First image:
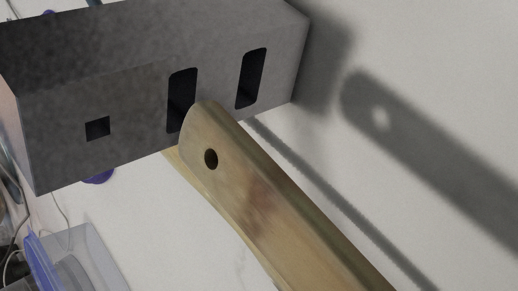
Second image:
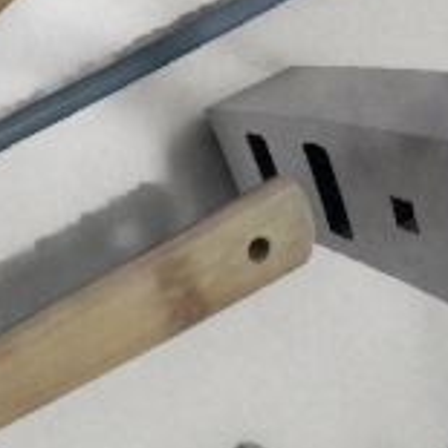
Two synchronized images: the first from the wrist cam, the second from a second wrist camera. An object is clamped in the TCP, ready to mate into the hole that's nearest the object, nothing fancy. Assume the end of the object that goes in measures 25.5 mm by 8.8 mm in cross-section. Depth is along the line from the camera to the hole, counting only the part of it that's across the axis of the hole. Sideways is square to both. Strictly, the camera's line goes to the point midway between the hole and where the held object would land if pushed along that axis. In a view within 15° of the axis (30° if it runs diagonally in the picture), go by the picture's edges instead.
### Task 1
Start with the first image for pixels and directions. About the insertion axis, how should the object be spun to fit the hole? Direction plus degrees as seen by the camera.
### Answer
CCW 13°
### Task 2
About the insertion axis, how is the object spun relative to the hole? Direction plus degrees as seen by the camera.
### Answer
CW 13°
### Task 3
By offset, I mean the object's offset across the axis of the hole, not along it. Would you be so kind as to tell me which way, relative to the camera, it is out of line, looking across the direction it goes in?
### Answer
Toward the camera
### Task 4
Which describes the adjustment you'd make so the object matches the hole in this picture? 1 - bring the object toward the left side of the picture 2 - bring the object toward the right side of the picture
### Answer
2
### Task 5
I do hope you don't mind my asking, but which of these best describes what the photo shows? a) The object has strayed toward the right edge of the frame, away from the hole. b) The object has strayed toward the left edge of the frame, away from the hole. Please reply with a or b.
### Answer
b
